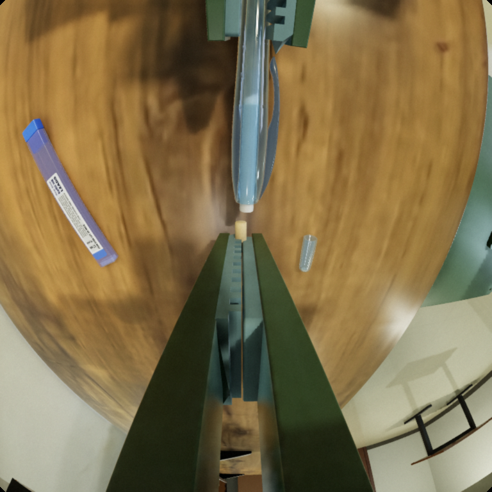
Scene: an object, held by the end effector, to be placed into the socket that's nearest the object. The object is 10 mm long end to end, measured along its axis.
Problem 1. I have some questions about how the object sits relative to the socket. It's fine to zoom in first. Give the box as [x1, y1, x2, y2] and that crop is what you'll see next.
[180, 180, 280, 280]
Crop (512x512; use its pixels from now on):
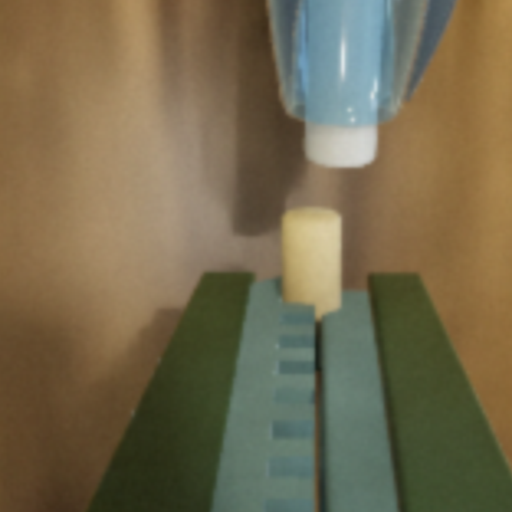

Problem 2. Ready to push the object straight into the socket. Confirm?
No. Swing the object's back end 6° farther from the camera, pivoting on its leading end. Shift the object 0.16 cm right and 0.22 cm farther from the camera. Then slide it straight in.
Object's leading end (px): (311, 213)
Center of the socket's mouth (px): (339, 156)
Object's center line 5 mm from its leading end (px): (311, 293)
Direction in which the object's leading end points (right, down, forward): [0.01, -0.94, -0.34]
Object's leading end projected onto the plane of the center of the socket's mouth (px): (312, 166)
